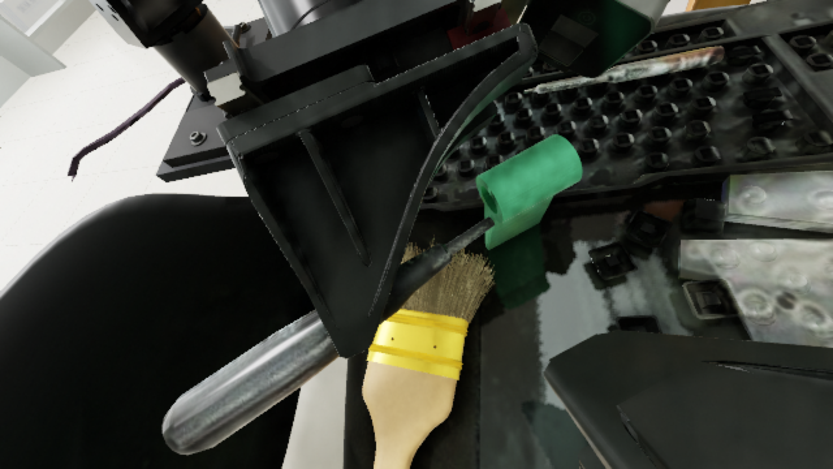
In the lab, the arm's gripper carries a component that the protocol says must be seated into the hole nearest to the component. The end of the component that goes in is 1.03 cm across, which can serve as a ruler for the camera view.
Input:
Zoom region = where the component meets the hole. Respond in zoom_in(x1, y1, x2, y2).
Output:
zoom_in(390, 160, 540, 310)
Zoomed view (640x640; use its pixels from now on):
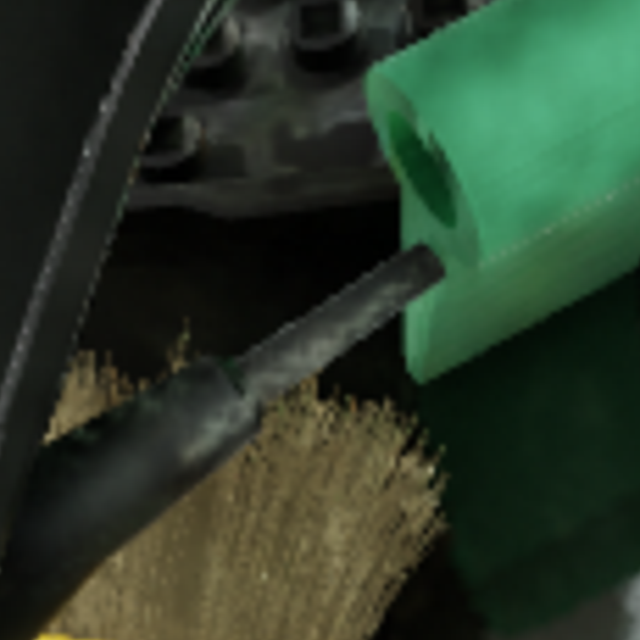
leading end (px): (433, 259)
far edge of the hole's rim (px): (408, 179)
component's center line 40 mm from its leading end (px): (89, 493)
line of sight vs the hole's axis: 77°
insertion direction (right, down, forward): [0.88, -0.48, 0.00]
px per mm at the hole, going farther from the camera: 2.4
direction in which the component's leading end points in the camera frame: [0.83, -0.56, 0.02]
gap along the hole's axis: 4 mm
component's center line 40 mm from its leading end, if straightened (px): (68, 457)
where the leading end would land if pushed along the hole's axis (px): (467, 240)
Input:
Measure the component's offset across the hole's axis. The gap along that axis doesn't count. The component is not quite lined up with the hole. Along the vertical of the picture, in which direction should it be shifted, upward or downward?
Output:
Upward
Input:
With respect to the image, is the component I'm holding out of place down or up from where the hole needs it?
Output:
down
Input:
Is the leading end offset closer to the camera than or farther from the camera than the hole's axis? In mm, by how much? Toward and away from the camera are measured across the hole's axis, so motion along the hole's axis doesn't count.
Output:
Hard to tell from this view: somewhere between 5 mm closer and 5 mm farther. I'd look again from closer, or from another side.
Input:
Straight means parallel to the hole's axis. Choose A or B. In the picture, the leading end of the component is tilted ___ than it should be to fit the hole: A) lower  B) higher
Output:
B
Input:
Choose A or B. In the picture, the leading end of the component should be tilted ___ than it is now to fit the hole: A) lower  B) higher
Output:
A
